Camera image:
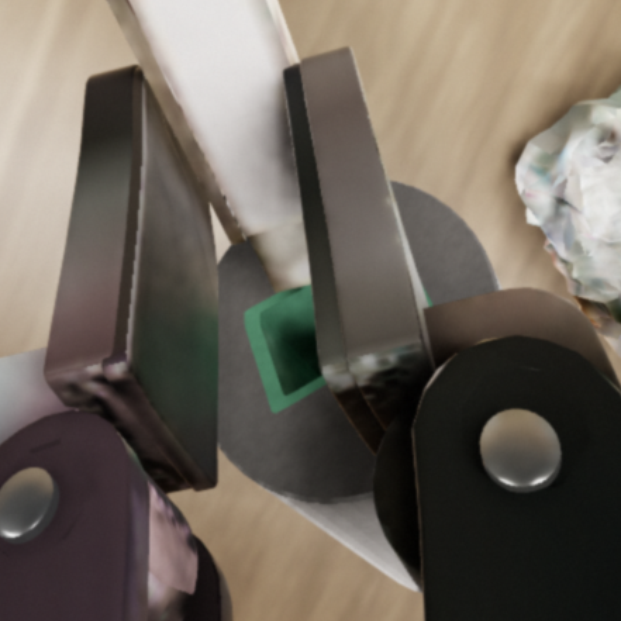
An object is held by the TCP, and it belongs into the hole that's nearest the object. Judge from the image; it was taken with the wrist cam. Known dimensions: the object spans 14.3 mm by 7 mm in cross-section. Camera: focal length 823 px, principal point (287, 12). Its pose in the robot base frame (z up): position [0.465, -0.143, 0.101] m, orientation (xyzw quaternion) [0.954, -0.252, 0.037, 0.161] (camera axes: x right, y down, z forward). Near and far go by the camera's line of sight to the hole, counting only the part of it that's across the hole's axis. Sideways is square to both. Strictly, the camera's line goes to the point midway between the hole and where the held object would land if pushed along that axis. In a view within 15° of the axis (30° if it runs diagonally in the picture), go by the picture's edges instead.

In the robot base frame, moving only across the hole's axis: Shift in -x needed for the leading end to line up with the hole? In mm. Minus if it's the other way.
0.2
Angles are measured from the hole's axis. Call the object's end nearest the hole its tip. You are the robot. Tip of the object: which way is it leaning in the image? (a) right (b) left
b
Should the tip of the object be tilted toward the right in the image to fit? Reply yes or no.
yes
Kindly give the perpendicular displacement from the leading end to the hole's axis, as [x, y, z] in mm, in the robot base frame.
[-0.2, -2.5, 6.1]
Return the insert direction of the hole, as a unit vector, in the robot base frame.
[-0.01, -0.92, -0.38]
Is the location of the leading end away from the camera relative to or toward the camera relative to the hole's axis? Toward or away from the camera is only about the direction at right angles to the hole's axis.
Away
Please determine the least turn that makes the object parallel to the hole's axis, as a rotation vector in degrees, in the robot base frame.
[7, -3, 7]
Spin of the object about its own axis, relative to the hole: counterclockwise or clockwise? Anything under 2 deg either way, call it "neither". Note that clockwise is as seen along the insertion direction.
Clockwise
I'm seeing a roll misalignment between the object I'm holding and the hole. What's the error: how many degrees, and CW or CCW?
12° CW
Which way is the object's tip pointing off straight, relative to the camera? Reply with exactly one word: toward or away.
toward
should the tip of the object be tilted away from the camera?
yes
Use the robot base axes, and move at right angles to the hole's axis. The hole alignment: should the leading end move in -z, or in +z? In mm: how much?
6.1 mm +z
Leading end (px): (316, 269)
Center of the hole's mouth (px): (336, 317)
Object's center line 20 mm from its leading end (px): (271, 165)
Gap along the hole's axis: 1.2 mm
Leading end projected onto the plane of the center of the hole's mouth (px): (319, 273)
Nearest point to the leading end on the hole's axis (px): (332, 313)
